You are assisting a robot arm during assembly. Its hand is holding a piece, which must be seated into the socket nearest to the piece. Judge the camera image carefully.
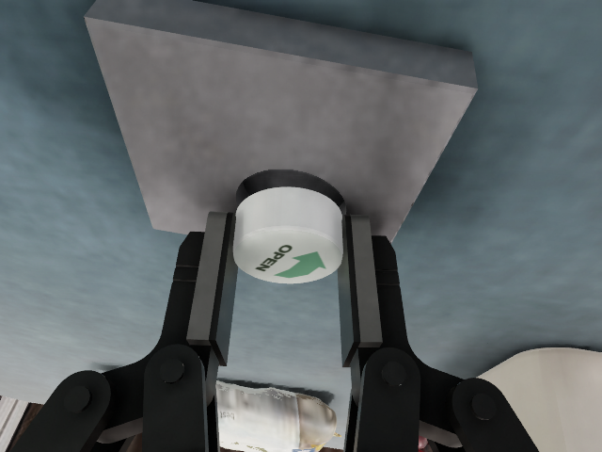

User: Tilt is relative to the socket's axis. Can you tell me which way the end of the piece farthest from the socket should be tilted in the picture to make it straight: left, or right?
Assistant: Left
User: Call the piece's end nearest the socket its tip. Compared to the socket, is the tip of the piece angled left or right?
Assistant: Left.
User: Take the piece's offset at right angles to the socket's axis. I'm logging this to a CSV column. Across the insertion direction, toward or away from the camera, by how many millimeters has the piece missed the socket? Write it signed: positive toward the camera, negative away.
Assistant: -3.7
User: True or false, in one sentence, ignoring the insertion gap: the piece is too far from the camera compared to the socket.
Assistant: True, it is too far from the camera.
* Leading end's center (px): (289, 220)
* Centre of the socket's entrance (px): (290, 207)
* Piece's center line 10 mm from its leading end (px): (288, 248)
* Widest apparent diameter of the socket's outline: 112 px
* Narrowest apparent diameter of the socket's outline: 67 px
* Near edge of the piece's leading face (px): (295, 186)
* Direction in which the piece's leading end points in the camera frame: [0.01, -0.83, 0.55]
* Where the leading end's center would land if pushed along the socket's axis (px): (290, 214)
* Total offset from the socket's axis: 3.7 mm
